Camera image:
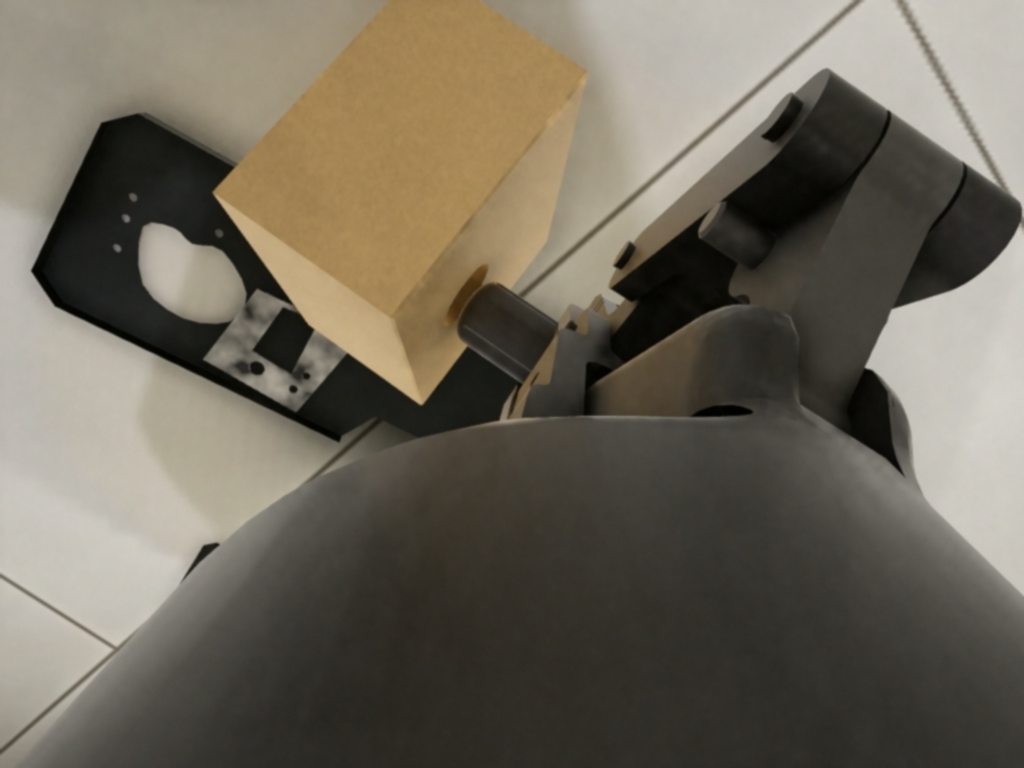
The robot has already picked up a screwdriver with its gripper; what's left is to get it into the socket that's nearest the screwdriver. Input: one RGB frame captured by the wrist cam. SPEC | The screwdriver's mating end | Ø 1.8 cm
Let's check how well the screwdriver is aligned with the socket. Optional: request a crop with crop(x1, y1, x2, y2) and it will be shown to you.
crop(400, 240, 560, 400)
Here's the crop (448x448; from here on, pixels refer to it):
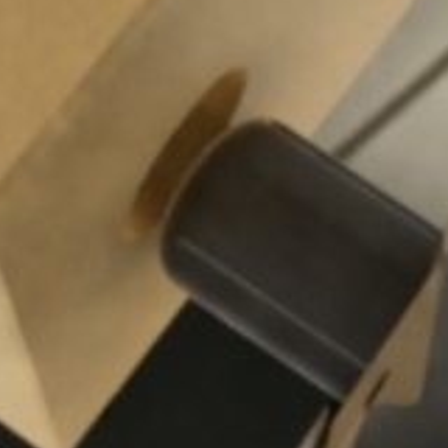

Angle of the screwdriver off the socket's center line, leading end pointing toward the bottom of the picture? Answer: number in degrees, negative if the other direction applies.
0

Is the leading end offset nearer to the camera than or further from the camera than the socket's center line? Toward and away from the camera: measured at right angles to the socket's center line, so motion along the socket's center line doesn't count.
further

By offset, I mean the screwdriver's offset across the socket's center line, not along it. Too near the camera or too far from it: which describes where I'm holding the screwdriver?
Too far from it.

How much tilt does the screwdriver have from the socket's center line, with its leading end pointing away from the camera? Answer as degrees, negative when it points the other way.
+1

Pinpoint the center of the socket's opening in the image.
[186, 154]

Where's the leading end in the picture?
[197, 183]

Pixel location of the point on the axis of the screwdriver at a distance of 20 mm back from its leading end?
[375, 304]

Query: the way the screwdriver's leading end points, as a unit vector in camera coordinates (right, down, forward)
[-0.82, -0.57, 0.11]

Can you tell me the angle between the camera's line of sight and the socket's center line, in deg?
78°

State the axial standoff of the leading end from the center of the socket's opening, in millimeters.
1.3 mm

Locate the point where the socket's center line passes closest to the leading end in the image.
[198, 163]

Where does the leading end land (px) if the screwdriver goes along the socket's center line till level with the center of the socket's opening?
[185, 175]

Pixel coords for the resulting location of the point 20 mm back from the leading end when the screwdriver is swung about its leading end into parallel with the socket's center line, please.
[374, 306]
